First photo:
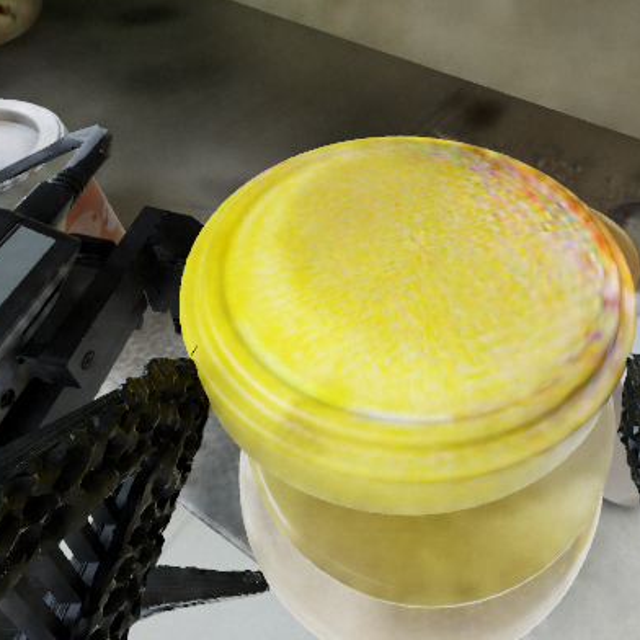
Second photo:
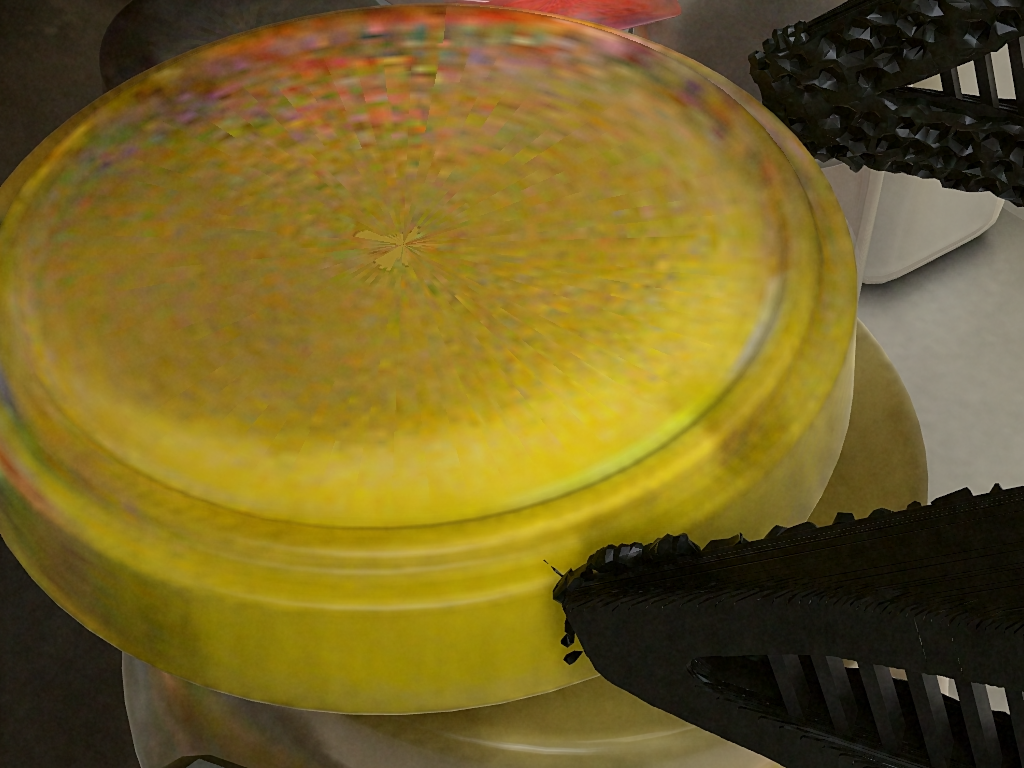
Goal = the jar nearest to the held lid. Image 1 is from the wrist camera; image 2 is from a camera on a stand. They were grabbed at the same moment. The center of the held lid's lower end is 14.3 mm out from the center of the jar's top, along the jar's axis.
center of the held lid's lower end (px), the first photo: (416, 293)
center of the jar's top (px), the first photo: (432, 368)
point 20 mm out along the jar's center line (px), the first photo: (436, 333)
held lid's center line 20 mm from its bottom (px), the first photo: (419, 245)
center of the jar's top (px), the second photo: (541, 428)
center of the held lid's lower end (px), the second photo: (413, 356)
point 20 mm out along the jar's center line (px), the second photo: (547, 329)
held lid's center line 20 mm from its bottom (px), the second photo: (402, 244)
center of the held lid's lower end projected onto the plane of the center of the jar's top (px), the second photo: (414, 426)
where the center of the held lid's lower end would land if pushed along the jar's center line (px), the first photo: (415, 319)
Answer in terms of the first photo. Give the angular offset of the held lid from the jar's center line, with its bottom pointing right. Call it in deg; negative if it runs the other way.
-1
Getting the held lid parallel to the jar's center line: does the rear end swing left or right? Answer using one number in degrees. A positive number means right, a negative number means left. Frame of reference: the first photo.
-1
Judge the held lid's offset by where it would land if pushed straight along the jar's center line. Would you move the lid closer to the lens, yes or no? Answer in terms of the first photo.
Yes
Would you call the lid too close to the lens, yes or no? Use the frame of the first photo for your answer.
No
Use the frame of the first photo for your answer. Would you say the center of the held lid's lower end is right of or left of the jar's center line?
left
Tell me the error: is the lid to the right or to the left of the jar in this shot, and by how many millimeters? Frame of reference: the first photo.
To the left, 6.5 millimeters
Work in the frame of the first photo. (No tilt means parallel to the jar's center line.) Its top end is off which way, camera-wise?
Away from the camera.
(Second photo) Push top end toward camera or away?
toward
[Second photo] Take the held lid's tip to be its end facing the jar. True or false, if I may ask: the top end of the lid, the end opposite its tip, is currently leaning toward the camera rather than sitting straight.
False
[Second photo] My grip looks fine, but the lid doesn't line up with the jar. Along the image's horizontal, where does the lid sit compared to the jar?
To the left of it.
